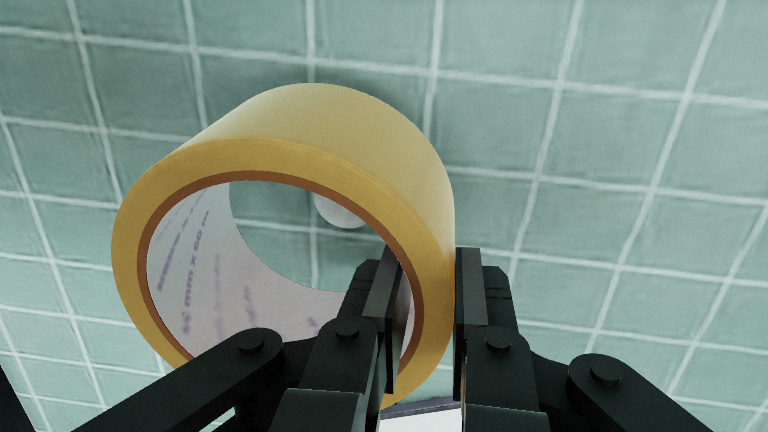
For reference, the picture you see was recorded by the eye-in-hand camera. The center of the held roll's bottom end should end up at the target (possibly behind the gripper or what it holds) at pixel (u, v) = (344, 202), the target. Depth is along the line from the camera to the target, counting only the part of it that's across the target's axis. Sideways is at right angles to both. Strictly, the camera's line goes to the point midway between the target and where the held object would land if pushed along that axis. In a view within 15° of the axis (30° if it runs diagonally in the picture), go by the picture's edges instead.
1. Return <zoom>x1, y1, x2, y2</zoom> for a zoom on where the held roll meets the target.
<zoom>140, 0, 540, 400</zoom>
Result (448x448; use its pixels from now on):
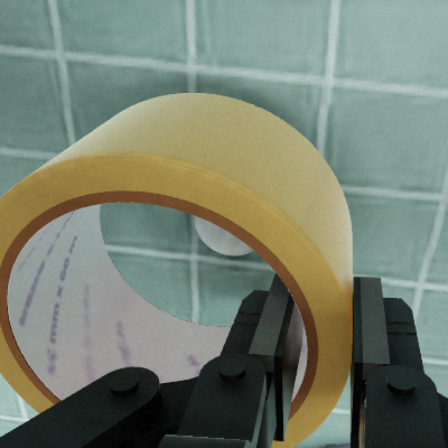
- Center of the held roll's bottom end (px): (207, 236)
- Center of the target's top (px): (229, 227)
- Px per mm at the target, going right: 2.6
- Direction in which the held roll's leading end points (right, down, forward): [0.13, -0.48, 0.87]
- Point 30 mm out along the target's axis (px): (212, 268)
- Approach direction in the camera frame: [0.12, -0.49, 0.86]
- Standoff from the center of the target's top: 27.7 mm
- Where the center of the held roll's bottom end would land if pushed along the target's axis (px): (224, 201)
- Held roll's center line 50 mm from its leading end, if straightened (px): (162, 333)
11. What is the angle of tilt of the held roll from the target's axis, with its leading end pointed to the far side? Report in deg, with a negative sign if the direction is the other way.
0
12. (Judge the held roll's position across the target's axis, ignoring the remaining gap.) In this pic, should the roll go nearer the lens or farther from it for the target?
Farther
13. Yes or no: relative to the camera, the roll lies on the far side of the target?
No
